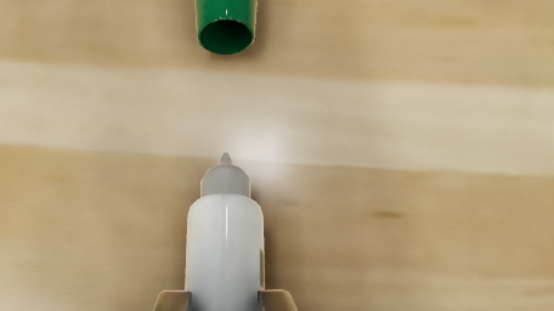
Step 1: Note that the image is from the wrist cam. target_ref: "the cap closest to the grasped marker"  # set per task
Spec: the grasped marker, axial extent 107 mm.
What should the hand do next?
Tilt the grasped marker's rear end 3 degrees further from the camera, pivoting on its leading end. Move the grasped marker 2 mm nearer to the camera. Then slide it straight in.
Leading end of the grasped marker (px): (225, 153)
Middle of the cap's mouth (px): (225, 37)
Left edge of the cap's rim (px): (199, 37)
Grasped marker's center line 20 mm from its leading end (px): (225, 227)
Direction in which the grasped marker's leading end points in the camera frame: [0.03, -0.91, 0.42]
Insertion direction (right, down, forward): [0.03, -0.93, 0.37]
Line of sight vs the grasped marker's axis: 58 degrees
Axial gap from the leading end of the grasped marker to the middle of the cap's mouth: 33 mm
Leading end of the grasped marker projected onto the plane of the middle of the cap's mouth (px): (226, 42)
